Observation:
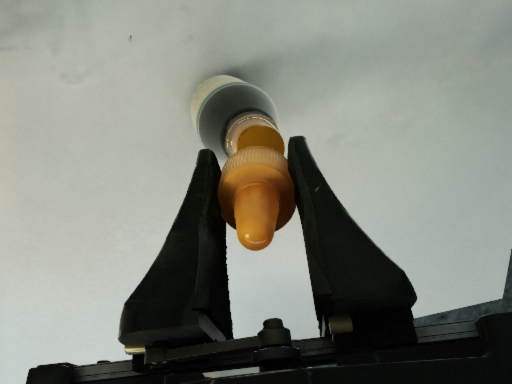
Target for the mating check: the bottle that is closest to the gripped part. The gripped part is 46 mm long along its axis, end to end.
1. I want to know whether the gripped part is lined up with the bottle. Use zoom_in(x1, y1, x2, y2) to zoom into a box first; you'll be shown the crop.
zoom_in(160, 100, 370, 310)
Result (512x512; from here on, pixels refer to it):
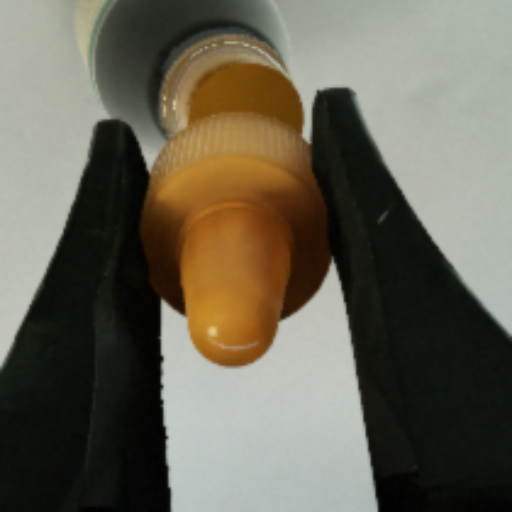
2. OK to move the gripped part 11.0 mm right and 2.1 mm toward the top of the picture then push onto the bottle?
Not yet. Tilt the gripped part's tail end 13 deg right and 4 deg toward the top of the picture, pivoting on its leading end. Then make that move, and guide it straight on.
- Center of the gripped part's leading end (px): (238, 198)
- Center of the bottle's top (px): (246, 122)
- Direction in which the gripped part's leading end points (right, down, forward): [0.02, -0.42, 0.91]
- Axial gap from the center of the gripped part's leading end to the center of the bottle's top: 41.6 mm
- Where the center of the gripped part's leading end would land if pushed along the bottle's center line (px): (195, 135)
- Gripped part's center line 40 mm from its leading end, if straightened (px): (303, 295)
